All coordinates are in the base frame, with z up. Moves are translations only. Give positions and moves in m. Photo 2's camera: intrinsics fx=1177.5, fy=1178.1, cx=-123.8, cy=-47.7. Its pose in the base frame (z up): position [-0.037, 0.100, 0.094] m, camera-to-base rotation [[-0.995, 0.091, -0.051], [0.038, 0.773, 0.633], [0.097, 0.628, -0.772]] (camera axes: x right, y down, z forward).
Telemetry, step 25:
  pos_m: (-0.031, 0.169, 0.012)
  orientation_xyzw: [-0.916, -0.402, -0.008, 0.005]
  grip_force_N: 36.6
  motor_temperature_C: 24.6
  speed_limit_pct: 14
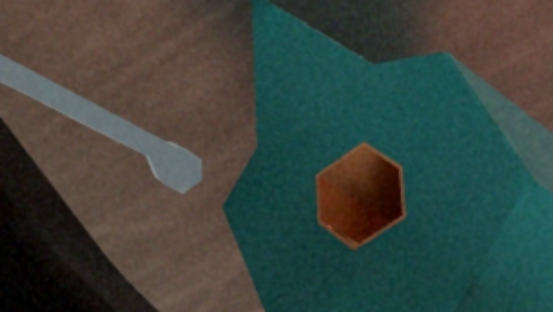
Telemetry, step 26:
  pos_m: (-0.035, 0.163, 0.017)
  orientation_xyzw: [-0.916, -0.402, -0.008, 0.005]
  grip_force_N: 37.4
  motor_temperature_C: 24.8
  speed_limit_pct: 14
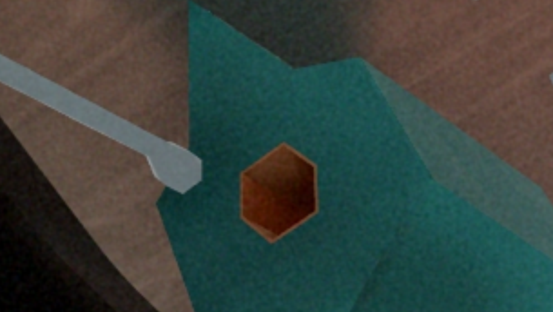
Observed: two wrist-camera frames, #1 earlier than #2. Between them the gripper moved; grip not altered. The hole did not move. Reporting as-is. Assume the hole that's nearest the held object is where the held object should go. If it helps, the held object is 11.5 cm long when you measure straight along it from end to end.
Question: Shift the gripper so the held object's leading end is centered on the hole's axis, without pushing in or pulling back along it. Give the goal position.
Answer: (-0.039, 0.158, 0.022)
